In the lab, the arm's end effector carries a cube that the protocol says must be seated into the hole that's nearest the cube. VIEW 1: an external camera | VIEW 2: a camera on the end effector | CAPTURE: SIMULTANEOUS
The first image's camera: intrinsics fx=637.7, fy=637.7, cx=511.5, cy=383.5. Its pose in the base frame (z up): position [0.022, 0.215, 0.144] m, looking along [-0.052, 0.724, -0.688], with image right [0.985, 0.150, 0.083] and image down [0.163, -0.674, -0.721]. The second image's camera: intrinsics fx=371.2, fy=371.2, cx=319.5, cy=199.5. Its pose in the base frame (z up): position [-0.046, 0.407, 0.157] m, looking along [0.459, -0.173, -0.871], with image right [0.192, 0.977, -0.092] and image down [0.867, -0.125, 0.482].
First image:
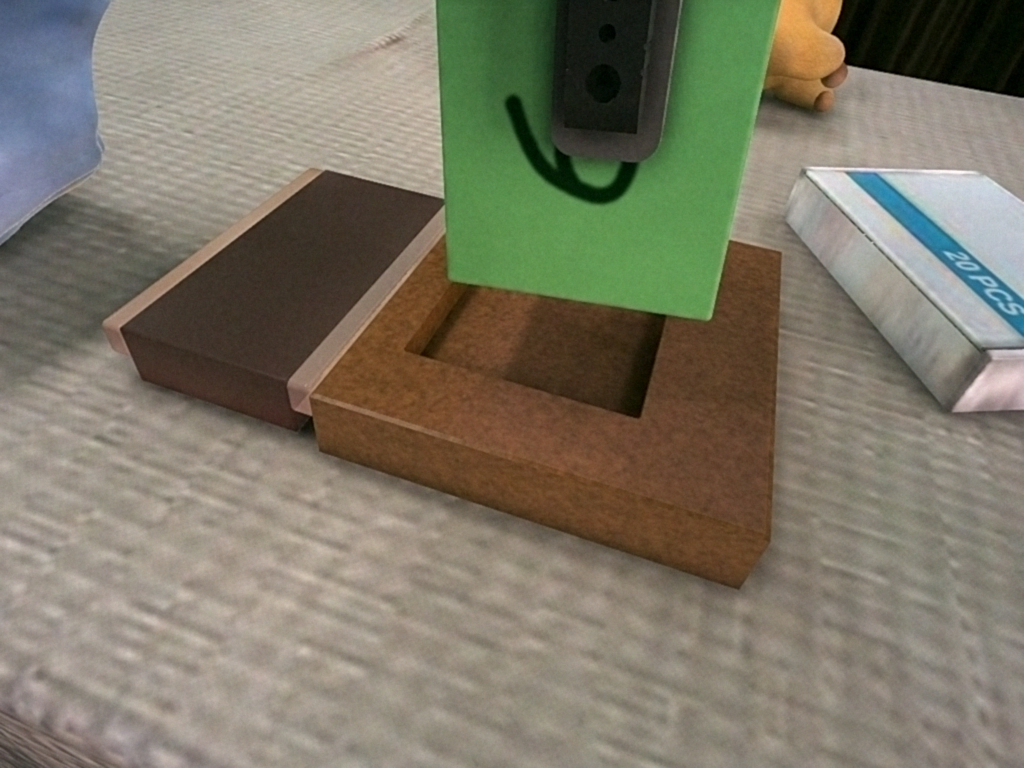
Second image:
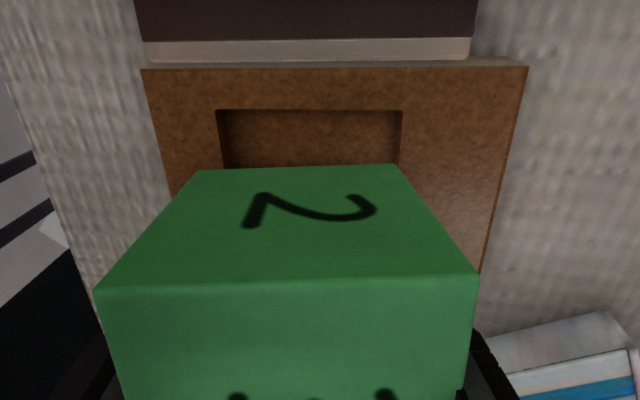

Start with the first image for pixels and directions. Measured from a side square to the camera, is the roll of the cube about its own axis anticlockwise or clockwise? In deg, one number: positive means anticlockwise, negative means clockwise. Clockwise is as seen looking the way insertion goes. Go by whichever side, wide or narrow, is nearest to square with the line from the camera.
-9
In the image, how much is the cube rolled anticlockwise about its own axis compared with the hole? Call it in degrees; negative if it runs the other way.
0
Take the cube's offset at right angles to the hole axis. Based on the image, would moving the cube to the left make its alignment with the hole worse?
No
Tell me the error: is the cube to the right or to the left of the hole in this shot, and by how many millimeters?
To the right, 10 millimeters
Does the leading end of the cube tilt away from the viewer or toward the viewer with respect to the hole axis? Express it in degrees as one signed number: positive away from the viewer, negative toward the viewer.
-8
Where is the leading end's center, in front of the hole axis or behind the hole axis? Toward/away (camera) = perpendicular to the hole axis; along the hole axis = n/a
in front
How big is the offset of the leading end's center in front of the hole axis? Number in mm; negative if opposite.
+2
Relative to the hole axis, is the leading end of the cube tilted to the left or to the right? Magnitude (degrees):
right, 5 deg
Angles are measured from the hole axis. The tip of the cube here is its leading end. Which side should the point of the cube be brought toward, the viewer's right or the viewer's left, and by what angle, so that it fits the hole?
The viewer's left, 5°
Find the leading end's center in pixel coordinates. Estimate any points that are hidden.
(598, 250)
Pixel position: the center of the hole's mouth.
(551, 313)
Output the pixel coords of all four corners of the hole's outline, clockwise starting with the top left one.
(486, 235), (675, 282), (640, 419), (402, 350)
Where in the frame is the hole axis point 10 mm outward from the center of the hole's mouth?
(555, 287)
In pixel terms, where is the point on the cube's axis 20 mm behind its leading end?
(605, 180)
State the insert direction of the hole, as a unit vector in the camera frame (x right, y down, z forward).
[-0.08, 0.72, 0.69]
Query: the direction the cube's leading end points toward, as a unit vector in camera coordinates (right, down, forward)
[-0.02, 0.82, 0.57]
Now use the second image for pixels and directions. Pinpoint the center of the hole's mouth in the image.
(310, 193)
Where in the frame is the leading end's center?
(301, 251)
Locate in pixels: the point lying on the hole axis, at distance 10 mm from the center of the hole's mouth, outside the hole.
(307, 205)
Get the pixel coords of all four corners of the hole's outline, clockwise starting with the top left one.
(214, 109), (403, 109), (390, 263), (238, 257)
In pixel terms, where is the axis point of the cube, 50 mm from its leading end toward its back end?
(298, 358)
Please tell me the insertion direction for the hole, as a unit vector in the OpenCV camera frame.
[0.09, -0.48, 0.87]
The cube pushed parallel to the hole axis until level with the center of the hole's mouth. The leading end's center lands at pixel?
(309, 215)
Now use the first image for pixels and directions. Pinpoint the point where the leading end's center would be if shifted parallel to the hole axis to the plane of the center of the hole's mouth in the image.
(583, 323)
